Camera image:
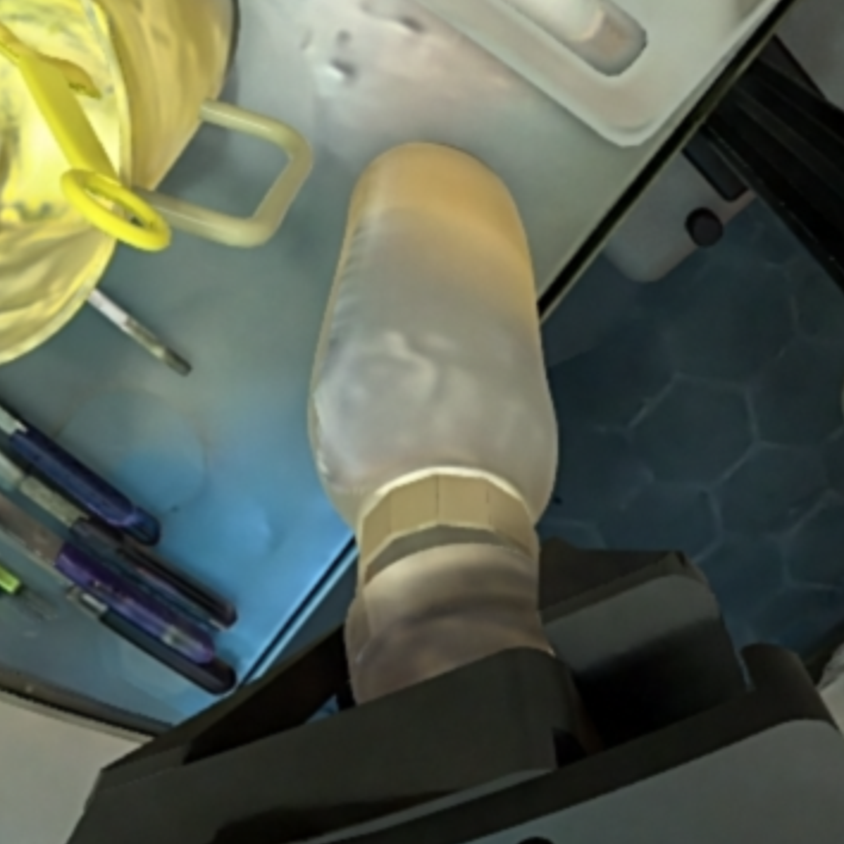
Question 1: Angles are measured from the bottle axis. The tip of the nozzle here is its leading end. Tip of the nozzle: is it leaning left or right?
Left.
